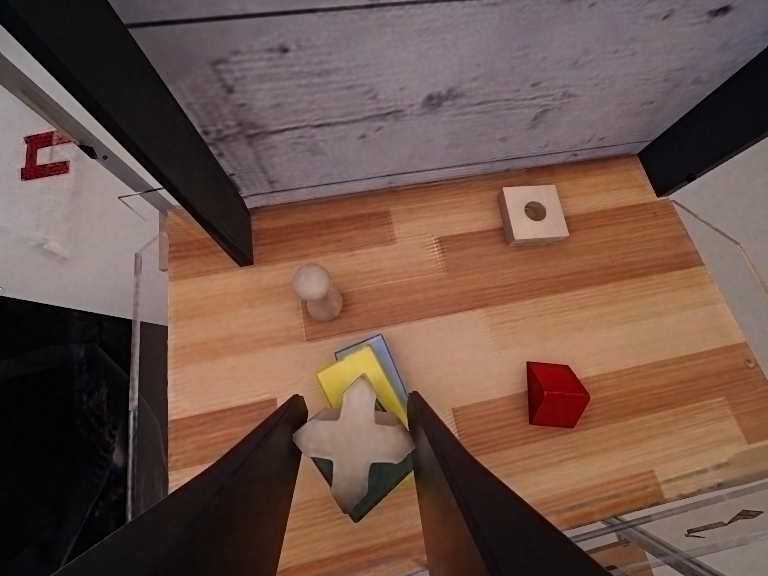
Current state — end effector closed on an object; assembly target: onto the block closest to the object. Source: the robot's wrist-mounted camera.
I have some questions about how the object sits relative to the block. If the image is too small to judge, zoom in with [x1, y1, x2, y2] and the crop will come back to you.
[200, 226, 550, 576]
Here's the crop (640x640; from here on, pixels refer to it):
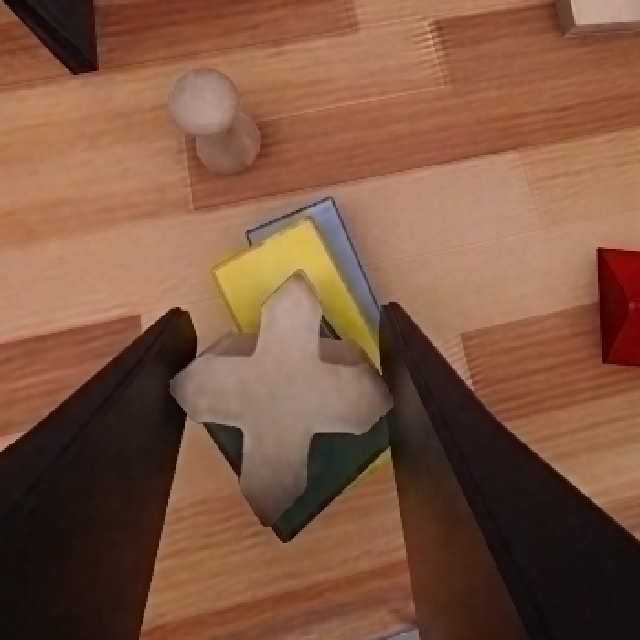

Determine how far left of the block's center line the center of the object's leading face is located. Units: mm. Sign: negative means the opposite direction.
2

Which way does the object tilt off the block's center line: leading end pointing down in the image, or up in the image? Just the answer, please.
Up

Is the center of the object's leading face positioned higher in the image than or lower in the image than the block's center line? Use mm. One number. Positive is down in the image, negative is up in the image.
-10

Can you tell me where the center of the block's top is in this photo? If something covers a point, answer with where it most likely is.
[300, 419]

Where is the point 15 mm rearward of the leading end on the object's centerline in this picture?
[285, 378]

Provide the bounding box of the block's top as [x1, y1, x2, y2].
[189, 303, 410, 550]

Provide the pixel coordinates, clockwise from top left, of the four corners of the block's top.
[189, 408], [314, 303], [410, 430], [283, 550]

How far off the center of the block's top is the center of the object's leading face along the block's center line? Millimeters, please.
Hard to tell when looking along the axis: about 0 to 3 mm. A side view would help.

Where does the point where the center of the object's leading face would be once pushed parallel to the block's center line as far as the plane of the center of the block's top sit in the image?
[289, 360]

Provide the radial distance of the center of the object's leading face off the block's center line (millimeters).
10
